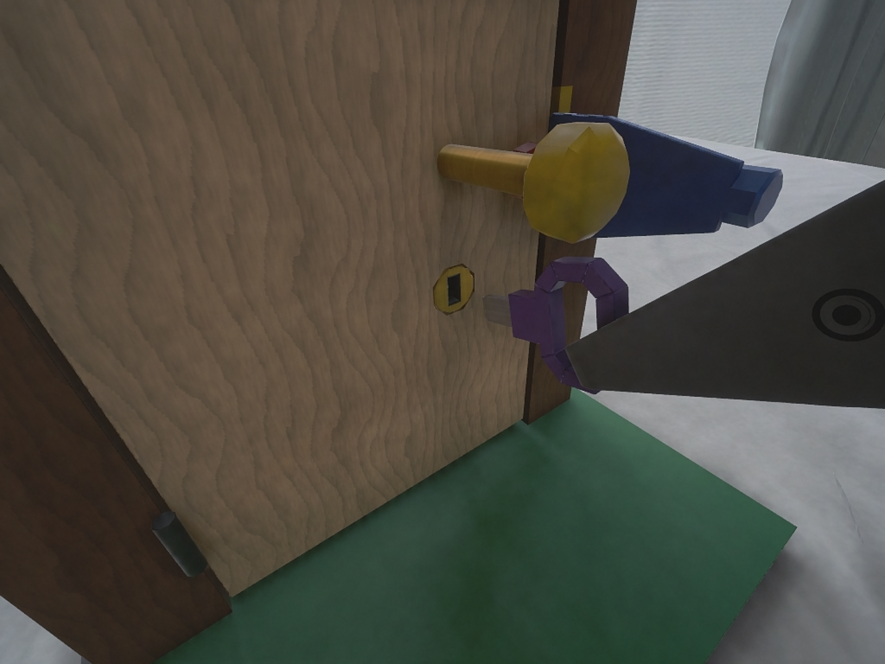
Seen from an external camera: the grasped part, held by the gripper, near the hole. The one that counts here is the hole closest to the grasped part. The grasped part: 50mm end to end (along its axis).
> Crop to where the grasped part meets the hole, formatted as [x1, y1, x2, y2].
[420, 240, 550, 370]
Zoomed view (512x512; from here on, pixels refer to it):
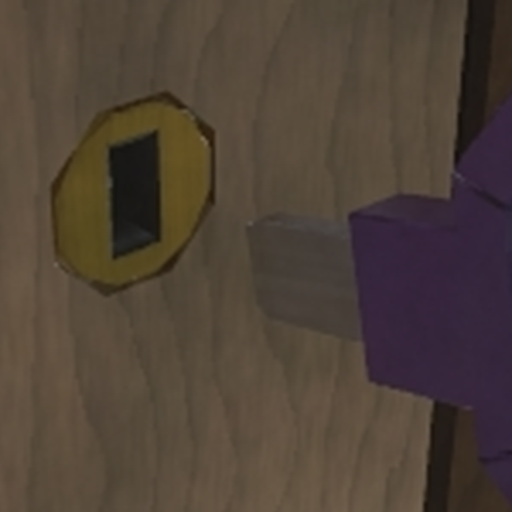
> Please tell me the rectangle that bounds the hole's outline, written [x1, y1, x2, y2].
[111, 136, 156, 250]
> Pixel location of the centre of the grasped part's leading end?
(255, 262)
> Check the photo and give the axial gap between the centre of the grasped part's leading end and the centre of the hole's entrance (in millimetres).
17.1
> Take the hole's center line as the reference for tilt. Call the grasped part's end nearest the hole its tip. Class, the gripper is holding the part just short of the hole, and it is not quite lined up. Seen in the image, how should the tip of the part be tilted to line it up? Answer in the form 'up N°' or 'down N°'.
up 12.6°
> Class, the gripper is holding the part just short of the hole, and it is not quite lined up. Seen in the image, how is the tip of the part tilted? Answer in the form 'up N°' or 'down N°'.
down 12.6°
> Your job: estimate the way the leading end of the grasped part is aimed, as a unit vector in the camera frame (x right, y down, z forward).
[-0.57, -0.18, 0.80]
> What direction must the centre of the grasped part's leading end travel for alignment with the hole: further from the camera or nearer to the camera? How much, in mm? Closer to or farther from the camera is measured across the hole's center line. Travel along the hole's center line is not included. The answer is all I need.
0.2 mm nearer
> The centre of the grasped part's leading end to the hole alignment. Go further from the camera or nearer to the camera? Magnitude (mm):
0.2 mm nearer
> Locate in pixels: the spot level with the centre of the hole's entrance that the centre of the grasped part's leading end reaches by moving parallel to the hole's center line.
(137, 193)
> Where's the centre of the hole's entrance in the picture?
(134, 195)
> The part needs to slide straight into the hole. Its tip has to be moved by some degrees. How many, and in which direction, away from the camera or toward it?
8.9 degrees, toward the camera.
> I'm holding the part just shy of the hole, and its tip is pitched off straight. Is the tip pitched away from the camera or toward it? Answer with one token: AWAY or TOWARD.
AWAY
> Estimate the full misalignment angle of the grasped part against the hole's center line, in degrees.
15.4
